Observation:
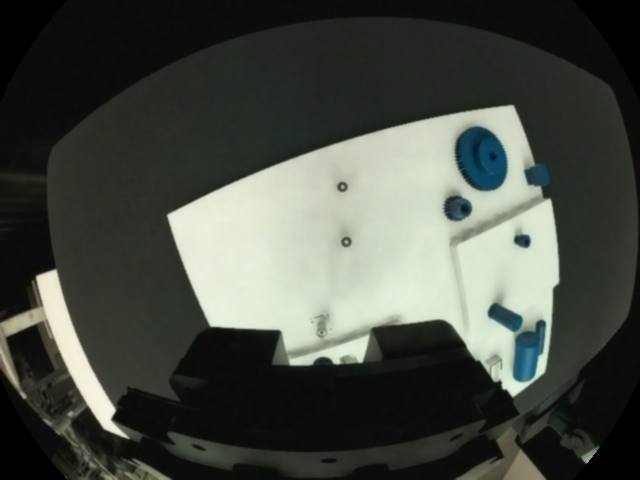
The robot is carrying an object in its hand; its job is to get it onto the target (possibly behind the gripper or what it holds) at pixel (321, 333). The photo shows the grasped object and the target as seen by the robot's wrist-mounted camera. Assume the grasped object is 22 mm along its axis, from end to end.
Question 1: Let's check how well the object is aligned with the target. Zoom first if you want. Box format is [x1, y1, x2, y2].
[280, 290, 380, 390]
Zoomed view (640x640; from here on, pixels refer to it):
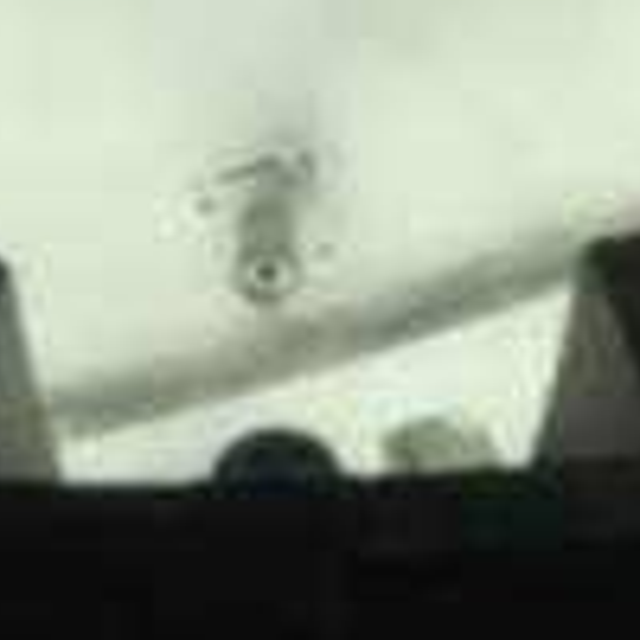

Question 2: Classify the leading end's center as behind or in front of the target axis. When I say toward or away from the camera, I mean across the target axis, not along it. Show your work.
Leading end at [276, 476], target at [267, 278]
Gap along the axis ≈ 35.0 mm
Pushed straight on, it lands at [271, 322]
Its miss has a component of 44.5 px away from the viewer
Scale that way ≈ 6.76 px/mm
Offset = 44.5 / 6.76 = 6.6 mm
Answer: Behind

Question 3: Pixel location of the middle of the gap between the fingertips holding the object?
[270, 506]

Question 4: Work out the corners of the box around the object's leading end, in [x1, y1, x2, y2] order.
[210, 424, 342, 525]

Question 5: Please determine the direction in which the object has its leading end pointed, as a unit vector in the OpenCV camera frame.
[-0.01, -0.14, 0.99]

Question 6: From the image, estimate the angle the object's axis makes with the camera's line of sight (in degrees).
38 degrees
